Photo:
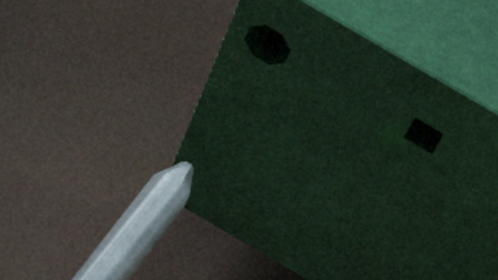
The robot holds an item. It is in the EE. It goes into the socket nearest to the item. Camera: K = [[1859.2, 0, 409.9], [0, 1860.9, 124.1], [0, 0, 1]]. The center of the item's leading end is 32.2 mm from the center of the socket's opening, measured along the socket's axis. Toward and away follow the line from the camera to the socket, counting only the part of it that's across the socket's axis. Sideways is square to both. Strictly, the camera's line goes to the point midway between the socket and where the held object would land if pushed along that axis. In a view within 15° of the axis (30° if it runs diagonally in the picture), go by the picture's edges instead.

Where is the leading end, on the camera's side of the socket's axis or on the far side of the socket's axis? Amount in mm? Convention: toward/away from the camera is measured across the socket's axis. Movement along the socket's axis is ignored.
far side, 2.4 mm
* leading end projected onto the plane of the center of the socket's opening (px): (267,56)
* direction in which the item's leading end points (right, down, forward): [0.36, -0.56, 0.74]
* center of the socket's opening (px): (267,44)
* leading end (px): (187,166)
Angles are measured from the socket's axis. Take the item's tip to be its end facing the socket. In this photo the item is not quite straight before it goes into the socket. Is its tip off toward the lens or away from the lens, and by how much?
Away from the lens, 4°
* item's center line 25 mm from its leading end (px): (119,255)
